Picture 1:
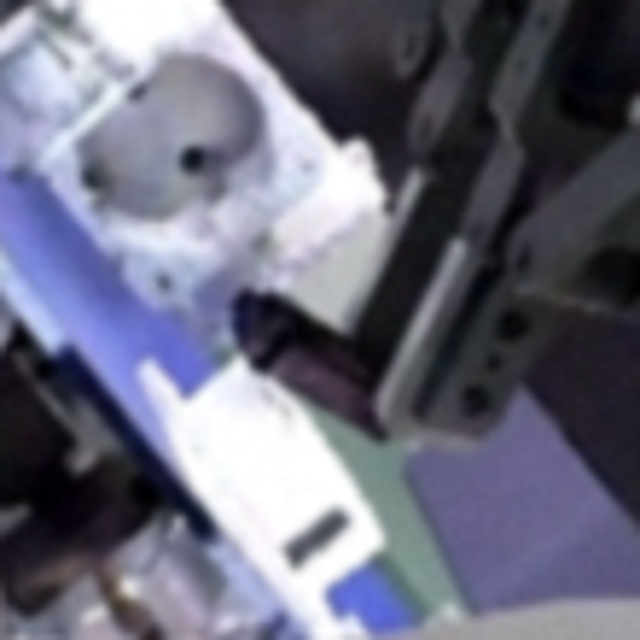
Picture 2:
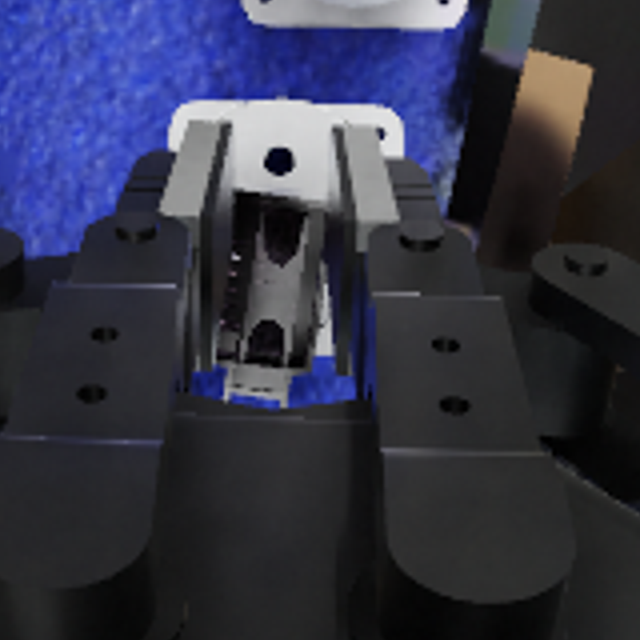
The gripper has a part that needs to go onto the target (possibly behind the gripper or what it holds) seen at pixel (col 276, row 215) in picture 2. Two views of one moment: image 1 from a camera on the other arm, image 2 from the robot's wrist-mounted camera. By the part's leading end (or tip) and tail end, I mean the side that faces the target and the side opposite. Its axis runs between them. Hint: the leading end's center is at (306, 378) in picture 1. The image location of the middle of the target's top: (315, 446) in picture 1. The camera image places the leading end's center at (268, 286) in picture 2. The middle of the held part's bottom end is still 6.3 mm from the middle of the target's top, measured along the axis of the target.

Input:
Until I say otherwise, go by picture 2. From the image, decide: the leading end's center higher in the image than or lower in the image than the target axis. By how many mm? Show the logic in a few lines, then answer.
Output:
Leading end at (268, 286), target at (276, 215)
Gap along the axis ≈ 6.3 mm
Pushed straight on, it lands at (270, 288)
Its miss has a component of 73.3 px toward the bottom of the picture
Scale that way ≈ 5.81 px/mm
Offset = 73.3 / 5.81 = 12.6 mm
Answer: 12.6 mm lower
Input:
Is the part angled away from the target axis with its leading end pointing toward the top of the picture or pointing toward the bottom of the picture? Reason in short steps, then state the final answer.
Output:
Leading end at (268, 286)
10 mm back along its center line: (266, 303)
If it were straight, that would be at (263, 282)
The difference has a component of 20.8 px toward the bottom of the picture
At about 6.41 px/mm, that's 20.8 / 6.41 = 3.2 mm
Its tail end leans asin(3.2 / 10) = 19° that way, so its leading end points toward the top of the picture
Answer: Up
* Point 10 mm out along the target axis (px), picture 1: (359, 411)
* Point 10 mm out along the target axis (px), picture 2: (273, 207)
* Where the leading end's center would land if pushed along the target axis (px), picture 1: (278, 400)
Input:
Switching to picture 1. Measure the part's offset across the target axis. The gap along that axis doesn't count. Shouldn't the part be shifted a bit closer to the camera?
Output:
No
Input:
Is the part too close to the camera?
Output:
Yes.
